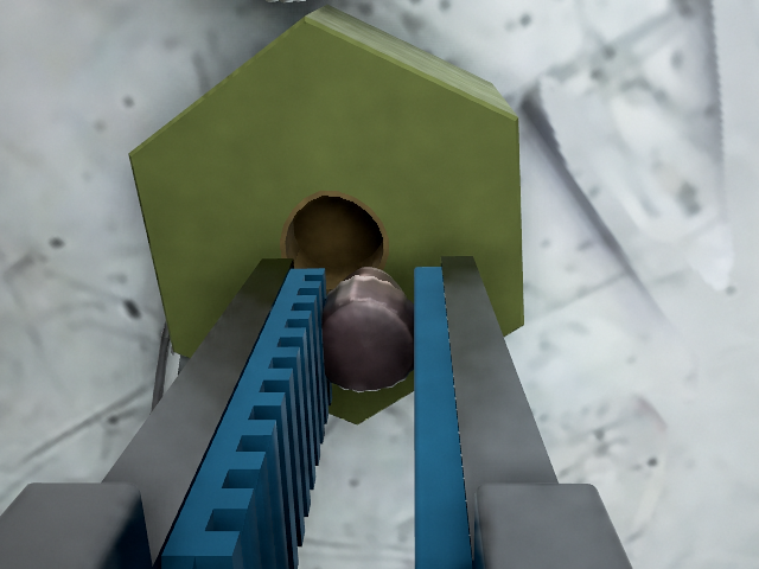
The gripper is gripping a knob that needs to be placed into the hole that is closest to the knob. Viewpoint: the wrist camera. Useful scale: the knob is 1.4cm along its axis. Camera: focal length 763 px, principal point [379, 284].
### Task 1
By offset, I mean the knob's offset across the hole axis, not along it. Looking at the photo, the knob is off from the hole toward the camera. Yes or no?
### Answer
No
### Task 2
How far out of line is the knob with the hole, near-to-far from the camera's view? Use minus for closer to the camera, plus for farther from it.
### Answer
+3 mm
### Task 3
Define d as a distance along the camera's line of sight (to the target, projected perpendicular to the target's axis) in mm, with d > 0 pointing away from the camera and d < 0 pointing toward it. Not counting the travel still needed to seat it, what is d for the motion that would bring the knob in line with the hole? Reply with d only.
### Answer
-3
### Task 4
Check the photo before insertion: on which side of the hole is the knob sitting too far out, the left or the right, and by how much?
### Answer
The right, 6 mm
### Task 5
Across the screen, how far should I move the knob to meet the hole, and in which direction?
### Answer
6 mm to the left
